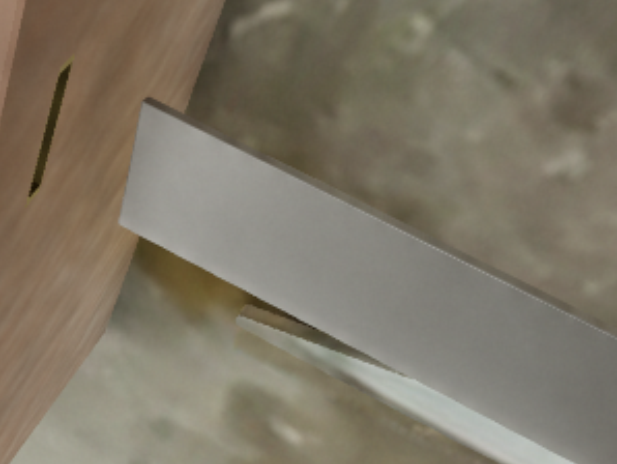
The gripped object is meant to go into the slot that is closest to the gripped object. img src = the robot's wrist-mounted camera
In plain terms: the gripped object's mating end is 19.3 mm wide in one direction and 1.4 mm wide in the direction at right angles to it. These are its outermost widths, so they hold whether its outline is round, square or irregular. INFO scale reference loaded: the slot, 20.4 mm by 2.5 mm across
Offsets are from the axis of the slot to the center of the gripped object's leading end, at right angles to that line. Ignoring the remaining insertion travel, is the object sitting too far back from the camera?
Yes.
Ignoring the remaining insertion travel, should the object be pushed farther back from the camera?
No.
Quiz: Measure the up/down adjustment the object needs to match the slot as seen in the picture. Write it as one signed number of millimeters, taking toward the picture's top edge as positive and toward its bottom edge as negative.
-1.8 mm
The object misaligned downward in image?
No
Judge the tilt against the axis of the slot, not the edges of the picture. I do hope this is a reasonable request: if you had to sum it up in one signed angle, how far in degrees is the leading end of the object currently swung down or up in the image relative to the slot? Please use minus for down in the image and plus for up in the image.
-2°
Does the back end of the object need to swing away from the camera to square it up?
Yes
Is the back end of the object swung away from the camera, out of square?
No
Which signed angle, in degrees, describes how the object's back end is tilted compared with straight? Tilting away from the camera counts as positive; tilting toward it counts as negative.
-7°
